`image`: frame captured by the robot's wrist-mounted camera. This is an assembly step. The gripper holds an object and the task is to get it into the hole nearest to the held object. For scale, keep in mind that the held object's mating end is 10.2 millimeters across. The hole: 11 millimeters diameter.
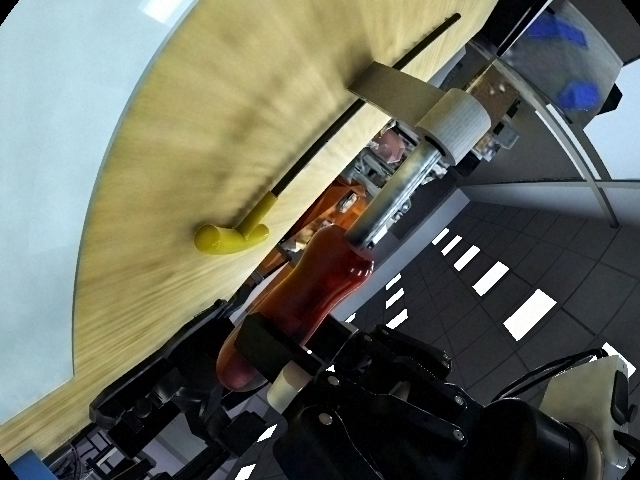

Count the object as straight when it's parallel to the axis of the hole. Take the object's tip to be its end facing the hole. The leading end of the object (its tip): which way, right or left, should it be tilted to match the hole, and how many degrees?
Right, 4°
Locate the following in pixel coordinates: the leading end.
[432, 147]
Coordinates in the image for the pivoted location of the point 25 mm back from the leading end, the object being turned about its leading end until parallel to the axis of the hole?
[389, 192]
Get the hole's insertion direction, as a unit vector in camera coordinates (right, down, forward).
[0.66, -0.69, -0.30]
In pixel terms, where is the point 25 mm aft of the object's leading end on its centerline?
[392, 195]
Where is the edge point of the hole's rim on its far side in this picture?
[432, 148]
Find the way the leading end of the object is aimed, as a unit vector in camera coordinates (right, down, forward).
[0.61, -0.74, -0.30]
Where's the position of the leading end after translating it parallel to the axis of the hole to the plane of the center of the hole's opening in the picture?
[433, 146]
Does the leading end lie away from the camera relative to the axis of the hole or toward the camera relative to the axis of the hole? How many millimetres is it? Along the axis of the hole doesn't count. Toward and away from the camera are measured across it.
2.7 mm away
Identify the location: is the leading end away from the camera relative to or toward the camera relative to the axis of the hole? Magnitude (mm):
2.7 mm away
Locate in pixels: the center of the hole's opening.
[435, 146]
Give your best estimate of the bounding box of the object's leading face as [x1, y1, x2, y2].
[421, 139, 442, 156]
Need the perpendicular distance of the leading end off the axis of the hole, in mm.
2.7
